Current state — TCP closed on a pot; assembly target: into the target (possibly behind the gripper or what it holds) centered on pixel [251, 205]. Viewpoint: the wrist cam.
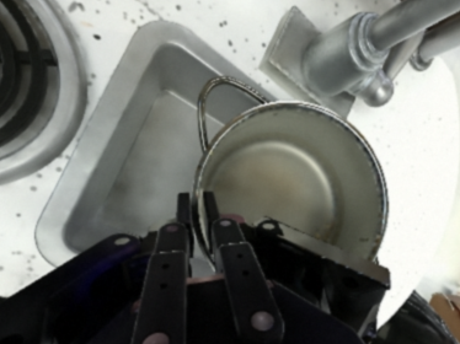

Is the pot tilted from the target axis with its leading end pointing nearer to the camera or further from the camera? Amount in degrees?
further, 13.4°
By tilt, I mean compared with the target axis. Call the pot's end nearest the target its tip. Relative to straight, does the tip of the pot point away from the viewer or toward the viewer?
away
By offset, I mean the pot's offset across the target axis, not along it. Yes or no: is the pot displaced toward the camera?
No
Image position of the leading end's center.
(272, 207)
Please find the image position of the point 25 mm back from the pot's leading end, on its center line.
(282, 206)
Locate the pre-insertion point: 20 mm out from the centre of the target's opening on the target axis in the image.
(261, 208)
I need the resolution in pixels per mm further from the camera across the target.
1.1
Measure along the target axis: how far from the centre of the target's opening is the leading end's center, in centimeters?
Unclear at this size: roughly 0.00 to 2.10 cm. A closer look would settle it.
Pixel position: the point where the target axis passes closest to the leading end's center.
(257, 207)
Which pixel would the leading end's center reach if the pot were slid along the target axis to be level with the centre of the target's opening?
(265, 205)
